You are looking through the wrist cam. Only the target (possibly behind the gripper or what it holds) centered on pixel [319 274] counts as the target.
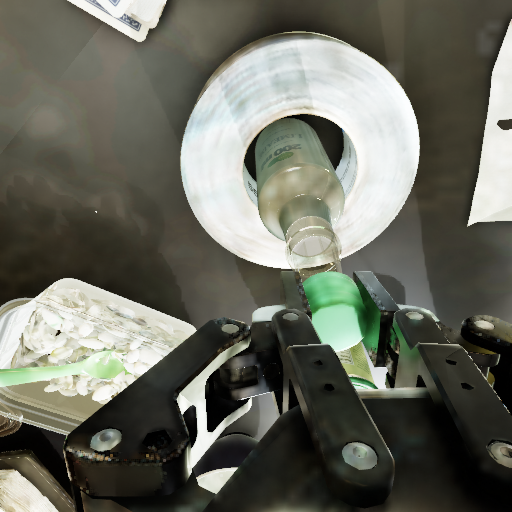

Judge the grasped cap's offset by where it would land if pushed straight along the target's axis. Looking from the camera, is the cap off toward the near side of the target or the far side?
Far side
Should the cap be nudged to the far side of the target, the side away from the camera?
No
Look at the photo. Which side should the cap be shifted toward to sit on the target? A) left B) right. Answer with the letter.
A
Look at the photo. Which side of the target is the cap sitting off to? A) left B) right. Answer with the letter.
B
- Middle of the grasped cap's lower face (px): x=326, y=297
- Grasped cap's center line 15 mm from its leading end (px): x=333, y=322
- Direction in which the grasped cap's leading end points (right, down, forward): [-0.03, -0.53, 0.85]
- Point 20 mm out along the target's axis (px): x=327, y=305
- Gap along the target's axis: 11 mm
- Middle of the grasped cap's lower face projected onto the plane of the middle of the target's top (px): x=322, y=280
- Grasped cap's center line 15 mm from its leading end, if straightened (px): x=333, y=322
